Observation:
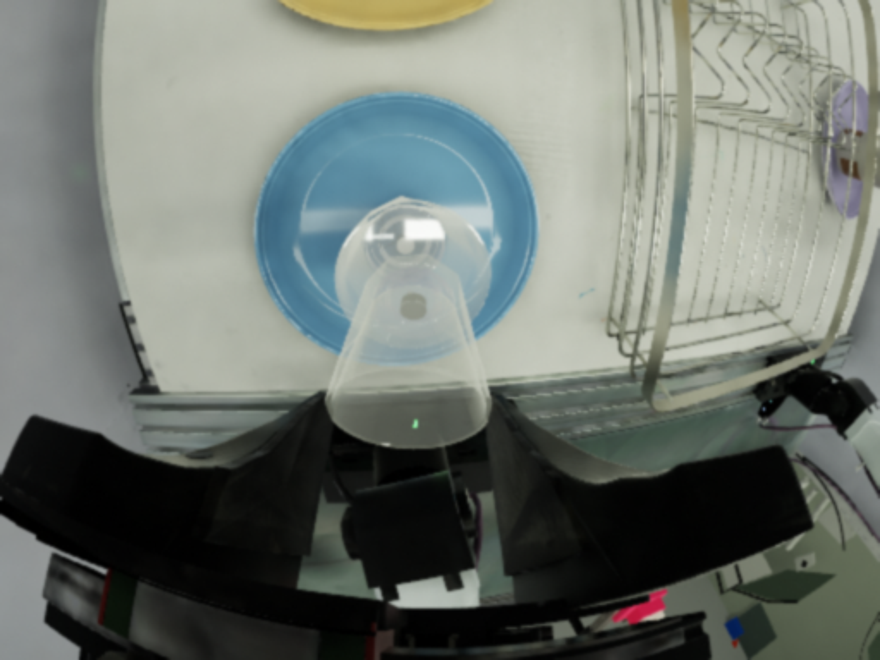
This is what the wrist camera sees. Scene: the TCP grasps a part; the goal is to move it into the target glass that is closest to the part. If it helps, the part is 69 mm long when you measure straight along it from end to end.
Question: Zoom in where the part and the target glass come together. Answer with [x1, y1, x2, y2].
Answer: [240, 160, 570, 490]
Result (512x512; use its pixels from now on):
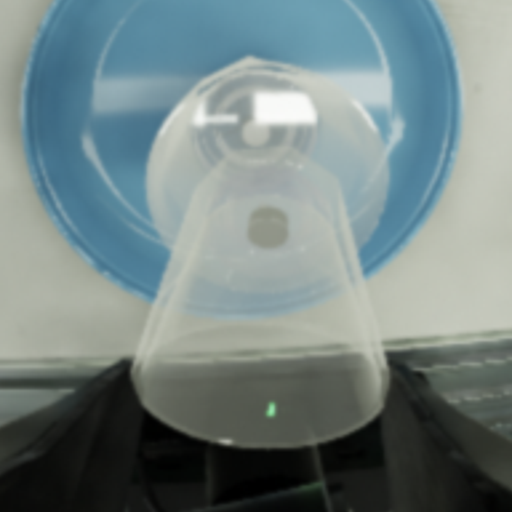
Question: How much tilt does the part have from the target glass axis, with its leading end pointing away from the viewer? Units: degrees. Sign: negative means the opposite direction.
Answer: -18
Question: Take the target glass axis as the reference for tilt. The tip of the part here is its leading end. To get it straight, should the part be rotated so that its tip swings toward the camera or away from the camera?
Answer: Away from the camera
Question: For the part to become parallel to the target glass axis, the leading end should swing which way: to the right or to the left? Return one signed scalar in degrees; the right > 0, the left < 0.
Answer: -11
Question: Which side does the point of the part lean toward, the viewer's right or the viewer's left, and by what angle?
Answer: The viewer's right, 11°
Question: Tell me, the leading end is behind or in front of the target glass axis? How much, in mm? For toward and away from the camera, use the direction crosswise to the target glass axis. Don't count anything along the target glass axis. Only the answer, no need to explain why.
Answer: 0 mm
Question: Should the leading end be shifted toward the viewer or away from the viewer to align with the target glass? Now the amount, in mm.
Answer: 0 mm
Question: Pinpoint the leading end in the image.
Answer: (269,202)
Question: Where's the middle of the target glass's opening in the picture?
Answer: (269,187)
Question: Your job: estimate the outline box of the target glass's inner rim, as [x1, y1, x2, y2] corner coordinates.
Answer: [151, 72, 382, 288]
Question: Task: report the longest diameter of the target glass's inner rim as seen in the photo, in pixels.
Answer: 232 px
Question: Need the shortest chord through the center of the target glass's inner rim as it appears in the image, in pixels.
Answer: 215 px
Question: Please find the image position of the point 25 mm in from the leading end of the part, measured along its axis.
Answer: (266,261)
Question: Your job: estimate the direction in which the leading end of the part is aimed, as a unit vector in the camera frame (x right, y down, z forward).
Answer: [-0.01, -0.75, 0.67]
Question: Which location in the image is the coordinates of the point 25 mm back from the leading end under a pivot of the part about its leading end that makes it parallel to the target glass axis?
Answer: (277,236)
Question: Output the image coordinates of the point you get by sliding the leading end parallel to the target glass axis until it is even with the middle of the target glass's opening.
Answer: (266,189)
